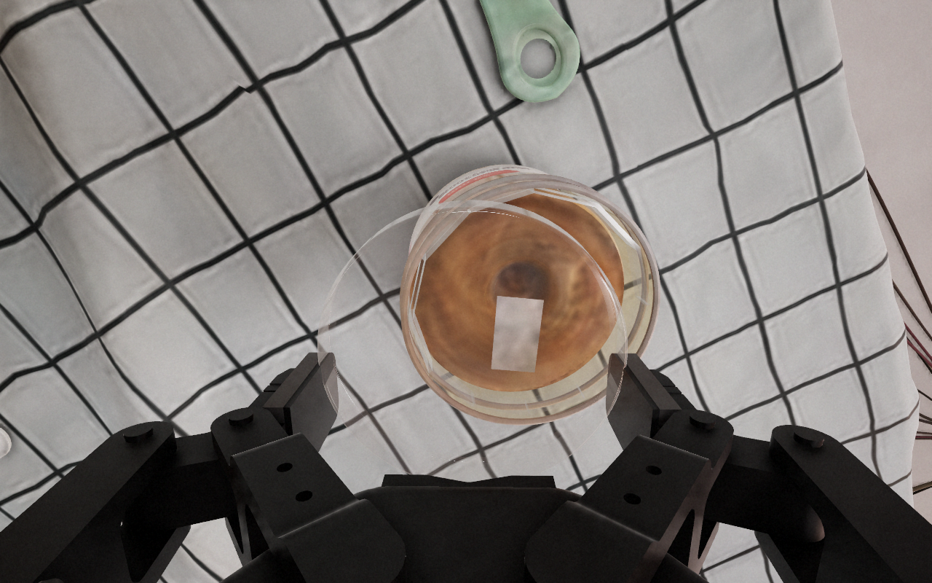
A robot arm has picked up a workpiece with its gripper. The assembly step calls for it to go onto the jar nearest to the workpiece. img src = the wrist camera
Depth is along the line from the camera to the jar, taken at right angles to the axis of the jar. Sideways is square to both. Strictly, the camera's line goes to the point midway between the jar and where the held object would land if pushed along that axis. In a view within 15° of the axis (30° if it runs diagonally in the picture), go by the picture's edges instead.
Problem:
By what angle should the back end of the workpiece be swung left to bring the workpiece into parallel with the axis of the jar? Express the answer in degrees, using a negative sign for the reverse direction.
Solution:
-6

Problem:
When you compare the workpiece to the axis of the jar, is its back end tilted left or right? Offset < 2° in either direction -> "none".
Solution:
Left

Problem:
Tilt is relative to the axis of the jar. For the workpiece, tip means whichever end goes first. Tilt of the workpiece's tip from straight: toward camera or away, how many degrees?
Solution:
Away, 3°

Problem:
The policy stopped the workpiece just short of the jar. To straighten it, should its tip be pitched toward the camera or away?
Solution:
Its tip should be pitched toward the camera.
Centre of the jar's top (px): (533,315)
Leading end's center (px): (471,344)
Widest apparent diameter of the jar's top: 266 px
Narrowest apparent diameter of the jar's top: 236 px
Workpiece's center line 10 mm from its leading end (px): (471,359)
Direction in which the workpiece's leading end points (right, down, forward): [0.02, -0.33, 0.94]
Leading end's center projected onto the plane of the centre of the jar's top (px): (469,331)
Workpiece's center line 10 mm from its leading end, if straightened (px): (475,360)
